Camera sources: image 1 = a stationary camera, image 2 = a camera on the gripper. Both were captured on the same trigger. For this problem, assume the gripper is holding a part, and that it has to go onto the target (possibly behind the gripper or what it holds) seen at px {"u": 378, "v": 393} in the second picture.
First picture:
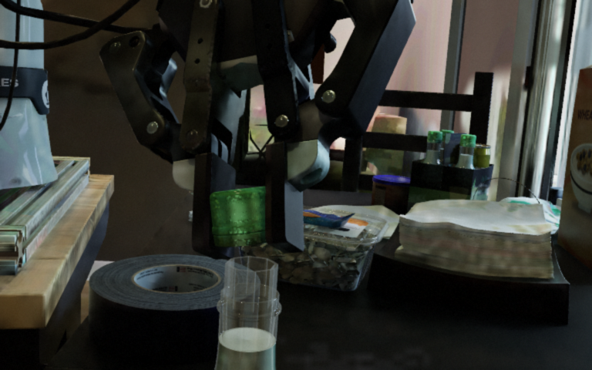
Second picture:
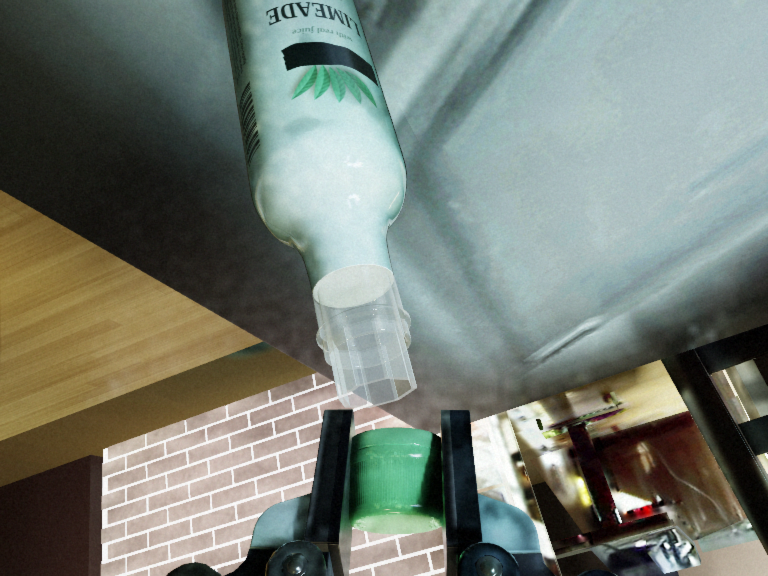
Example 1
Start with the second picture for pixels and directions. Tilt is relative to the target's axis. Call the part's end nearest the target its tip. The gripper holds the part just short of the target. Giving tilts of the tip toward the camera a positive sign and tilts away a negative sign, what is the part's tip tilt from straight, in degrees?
-5°
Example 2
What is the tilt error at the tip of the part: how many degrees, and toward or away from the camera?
5° away from the camera
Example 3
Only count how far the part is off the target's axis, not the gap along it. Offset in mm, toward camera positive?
-9.2 mm
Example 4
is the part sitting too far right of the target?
yes
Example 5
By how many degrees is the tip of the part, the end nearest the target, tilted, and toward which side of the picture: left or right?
13° to the right
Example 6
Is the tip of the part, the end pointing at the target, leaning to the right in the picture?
Yes
